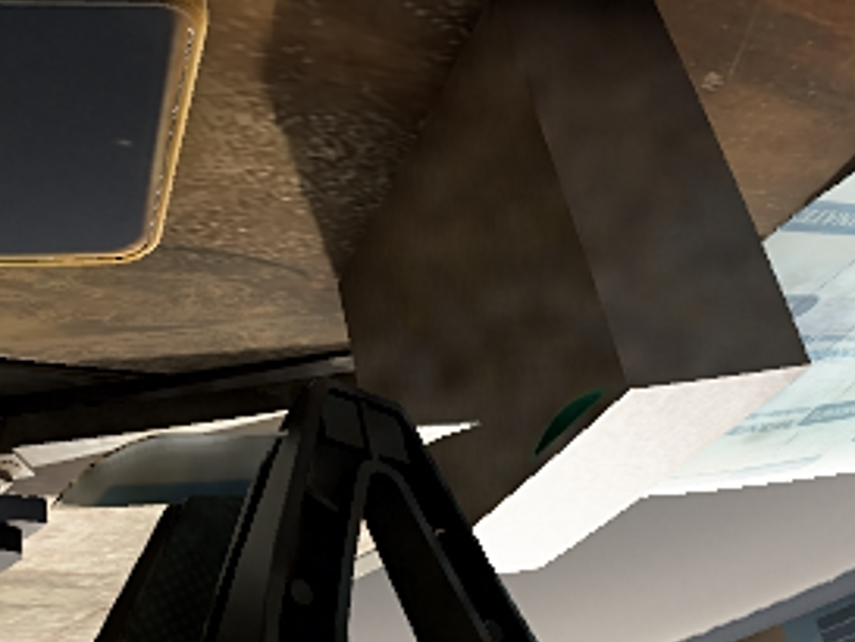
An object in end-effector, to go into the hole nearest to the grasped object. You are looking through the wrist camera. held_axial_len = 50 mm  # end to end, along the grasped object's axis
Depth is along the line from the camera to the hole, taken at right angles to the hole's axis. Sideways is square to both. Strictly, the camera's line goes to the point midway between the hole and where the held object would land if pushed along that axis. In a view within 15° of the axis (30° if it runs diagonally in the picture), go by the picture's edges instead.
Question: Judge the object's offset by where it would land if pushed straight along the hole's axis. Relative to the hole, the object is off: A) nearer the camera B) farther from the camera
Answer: A
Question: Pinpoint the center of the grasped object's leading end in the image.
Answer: [417, 452]
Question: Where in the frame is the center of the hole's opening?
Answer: [564, 418]
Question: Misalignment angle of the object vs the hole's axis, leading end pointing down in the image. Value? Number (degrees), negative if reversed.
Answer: 1
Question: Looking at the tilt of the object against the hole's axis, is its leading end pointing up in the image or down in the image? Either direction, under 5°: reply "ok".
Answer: ok
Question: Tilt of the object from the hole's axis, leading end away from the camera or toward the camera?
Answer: Away
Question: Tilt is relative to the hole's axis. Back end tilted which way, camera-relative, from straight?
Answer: Toward the camera.
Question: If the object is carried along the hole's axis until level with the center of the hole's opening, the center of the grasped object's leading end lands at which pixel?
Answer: [598, 431]
